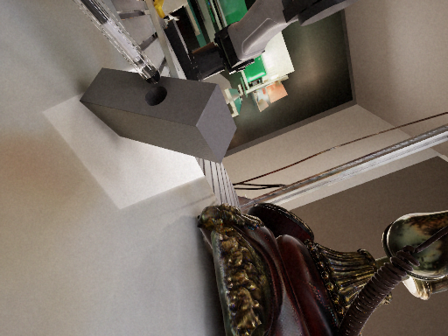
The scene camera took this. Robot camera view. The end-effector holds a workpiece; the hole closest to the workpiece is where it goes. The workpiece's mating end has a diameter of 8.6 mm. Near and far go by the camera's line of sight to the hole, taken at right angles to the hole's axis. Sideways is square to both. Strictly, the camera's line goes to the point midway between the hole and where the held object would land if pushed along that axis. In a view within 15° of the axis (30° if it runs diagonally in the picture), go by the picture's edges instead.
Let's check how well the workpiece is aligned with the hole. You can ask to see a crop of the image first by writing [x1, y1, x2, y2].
[80, 20, 200, 140]
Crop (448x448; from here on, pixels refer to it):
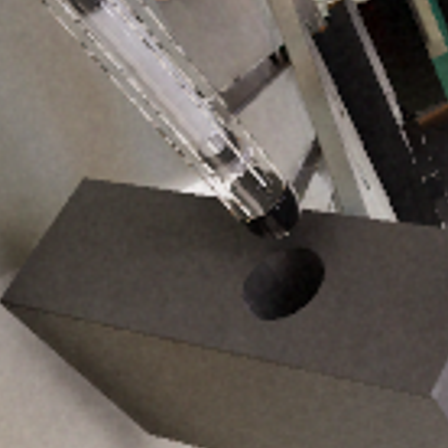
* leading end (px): (279,219)
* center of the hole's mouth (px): (282,283)
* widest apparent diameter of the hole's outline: 91 px
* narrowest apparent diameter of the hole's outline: 62 px
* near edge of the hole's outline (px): (301,309)
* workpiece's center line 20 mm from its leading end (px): (187,111)
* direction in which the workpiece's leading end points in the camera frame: [0.35, 0.38, 0.86]
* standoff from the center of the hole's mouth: 1.8 mm
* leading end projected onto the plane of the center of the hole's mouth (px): (285,228)
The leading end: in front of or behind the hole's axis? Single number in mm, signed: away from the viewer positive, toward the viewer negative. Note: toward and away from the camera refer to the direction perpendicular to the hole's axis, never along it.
8.9
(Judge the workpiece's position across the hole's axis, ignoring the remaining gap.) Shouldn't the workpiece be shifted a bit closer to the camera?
Yes
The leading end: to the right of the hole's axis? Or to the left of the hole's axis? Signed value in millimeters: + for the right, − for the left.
4.7
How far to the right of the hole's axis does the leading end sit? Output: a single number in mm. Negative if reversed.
4.7
